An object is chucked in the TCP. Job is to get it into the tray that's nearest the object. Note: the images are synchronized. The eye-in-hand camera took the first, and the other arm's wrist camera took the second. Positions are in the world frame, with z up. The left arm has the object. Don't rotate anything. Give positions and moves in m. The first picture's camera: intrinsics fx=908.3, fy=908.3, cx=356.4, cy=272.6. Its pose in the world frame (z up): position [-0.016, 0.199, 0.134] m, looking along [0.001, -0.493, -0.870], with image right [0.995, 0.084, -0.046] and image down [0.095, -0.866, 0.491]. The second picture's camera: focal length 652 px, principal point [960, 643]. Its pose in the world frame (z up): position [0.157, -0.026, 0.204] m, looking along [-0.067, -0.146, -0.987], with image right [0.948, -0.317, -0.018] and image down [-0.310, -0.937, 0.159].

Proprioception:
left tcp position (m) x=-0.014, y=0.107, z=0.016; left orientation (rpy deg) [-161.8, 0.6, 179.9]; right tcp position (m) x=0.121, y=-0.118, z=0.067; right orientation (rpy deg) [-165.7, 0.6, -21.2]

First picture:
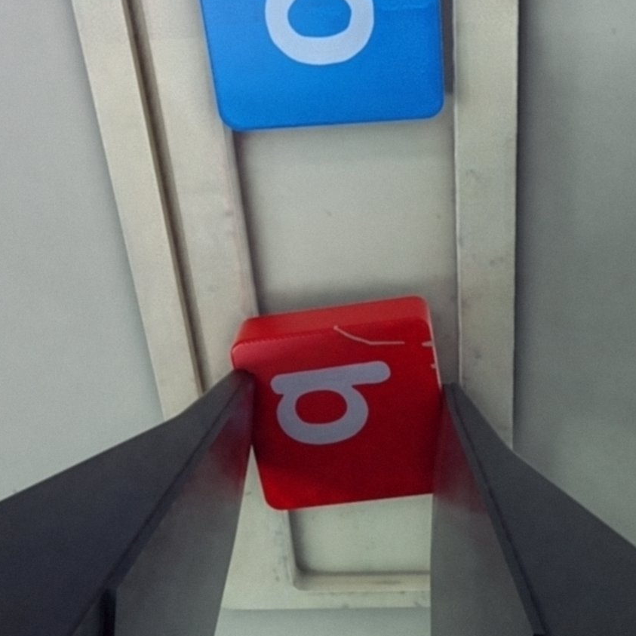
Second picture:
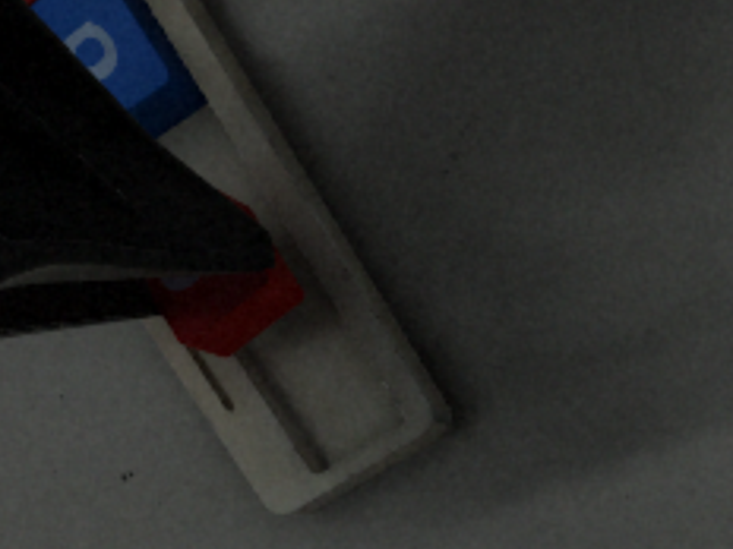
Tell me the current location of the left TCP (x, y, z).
x=-0.014, y=0.107, z=0.016

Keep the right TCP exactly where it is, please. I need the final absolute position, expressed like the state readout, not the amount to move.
x=0.121, y=-0.118, z=0.067
